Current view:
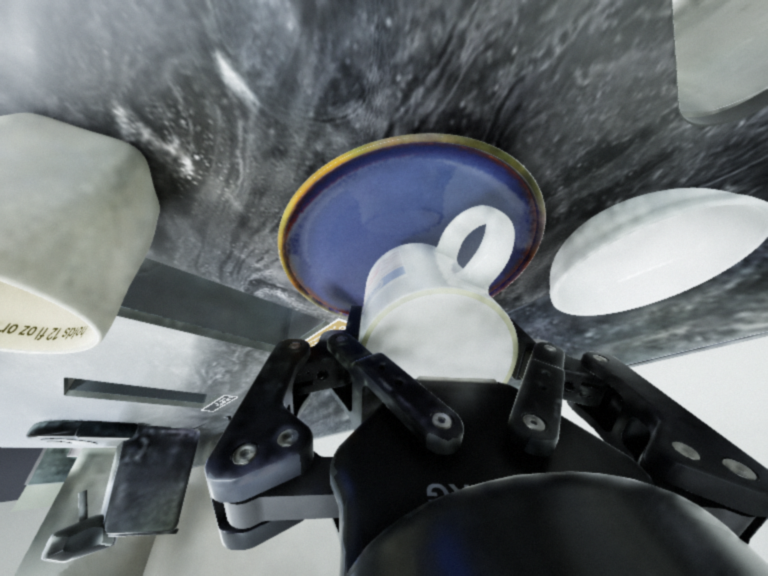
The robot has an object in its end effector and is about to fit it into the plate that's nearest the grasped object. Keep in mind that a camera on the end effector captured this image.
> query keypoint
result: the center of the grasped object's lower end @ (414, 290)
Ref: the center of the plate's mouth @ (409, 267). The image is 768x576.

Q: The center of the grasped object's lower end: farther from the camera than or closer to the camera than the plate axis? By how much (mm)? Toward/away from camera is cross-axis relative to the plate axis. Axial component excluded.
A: Farther, 2 mm
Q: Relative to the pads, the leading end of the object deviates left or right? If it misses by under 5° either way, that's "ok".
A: ok
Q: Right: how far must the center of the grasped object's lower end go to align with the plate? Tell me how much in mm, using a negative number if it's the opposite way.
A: -1
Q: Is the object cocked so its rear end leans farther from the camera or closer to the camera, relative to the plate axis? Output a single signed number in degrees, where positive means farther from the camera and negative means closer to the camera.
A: -32
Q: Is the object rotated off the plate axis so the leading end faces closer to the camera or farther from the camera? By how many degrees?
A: Farther, 32°
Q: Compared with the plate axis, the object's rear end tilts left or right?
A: Right
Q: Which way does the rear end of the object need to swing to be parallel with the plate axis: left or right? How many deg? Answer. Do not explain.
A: Left, 4°
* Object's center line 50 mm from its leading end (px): (423, 319)
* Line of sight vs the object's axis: 23°
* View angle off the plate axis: 50°
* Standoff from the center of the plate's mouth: 25 mm
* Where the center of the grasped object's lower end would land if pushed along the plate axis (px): (410, 268)
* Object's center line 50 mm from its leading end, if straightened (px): (422, 346)
